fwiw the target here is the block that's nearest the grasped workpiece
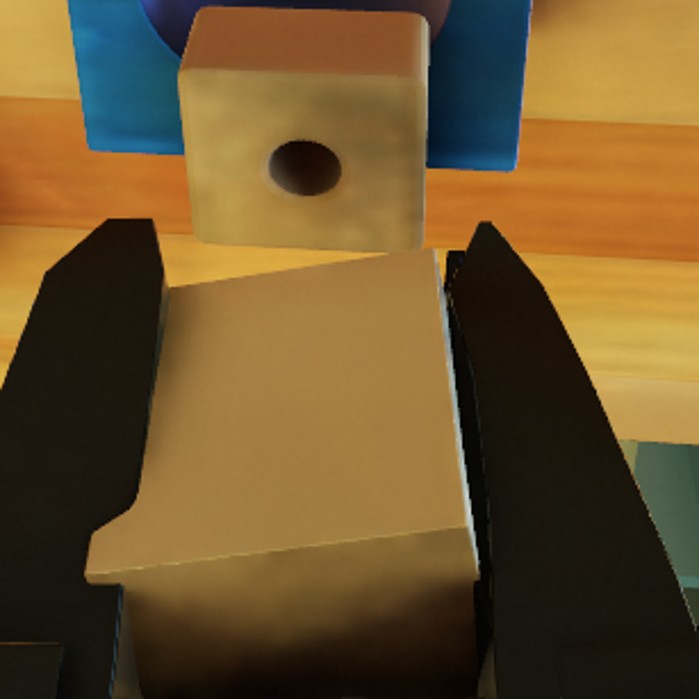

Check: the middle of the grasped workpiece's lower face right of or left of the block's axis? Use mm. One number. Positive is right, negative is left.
4
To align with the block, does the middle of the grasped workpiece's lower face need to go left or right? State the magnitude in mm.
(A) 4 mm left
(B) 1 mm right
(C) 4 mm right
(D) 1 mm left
A
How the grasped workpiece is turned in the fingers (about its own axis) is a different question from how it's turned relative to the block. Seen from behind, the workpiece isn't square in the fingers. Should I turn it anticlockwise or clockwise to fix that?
clockwise
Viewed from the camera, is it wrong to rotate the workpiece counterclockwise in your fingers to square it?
Yes
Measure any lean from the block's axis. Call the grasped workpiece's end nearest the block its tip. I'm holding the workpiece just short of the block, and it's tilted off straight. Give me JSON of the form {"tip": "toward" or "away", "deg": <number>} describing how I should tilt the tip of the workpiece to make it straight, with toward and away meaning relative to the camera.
{"tip": "toward", "deg": 3}
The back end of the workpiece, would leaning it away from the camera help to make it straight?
Yes
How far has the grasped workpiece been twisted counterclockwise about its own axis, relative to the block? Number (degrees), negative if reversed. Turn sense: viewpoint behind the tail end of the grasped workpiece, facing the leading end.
10
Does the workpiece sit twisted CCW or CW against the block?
It sits twisted 10° CCW.
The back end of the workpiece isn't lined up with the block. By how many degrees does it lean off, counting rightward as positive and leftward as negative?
+5°
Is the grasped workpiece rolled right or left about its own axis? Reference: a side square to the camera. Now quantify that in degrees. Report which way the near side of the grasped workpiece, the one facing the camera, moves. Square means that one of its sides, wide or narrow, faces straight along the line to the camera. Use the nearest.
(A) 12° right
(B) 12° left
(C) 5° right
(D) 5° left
B
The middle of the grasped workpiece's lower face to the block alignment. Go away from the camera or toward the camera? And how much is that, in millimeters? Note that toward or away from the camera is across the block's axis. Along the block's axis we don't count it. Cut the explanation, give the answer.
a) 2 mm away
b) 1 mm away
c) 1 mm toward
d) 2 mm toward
a
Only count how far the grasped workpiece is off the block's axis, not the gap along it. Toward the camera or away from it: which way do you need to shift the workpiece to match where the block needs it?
Away
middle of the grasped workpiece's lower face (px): (312, 372)
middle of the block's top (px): (303, 169)
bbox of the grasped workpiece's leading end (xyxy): [132, 245, 478, 483]
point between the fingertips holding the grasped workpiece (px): (306, 280)
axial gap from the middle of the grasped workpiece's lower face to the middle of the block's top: 31 mm
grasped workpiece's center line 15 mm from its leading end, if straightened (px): (296, 511)
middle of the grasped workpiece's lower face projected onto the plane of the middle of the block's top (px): (336, 160)
